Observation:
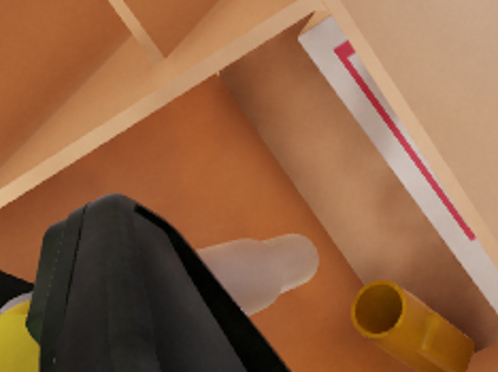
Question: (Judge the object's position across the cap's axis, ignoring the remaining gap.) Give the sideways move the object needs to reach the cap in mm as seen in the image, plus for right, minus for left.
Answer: +3 mm
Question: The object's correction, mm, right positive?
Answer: 3 mm
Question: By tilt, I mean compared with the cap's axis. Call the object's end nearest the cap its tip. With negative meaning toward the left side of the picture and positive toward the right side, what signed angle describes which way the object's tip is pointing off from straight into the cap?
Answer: -11°
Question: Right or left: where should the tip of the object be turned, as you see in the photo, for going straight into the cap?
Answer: right
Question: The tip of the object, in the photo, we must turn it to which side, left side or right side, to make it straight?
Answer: right
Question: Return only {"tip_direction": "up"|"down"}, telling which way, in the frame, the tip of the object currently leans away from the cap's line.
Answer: {"tip_direction": "up"}
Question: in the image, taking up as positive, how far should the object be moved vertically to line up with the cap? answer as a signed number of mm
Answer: -1 mm
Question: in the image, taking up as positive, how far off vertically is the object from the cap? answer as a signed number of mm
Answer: +1 mm
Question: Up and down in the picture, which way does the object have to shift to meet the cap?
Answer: Down
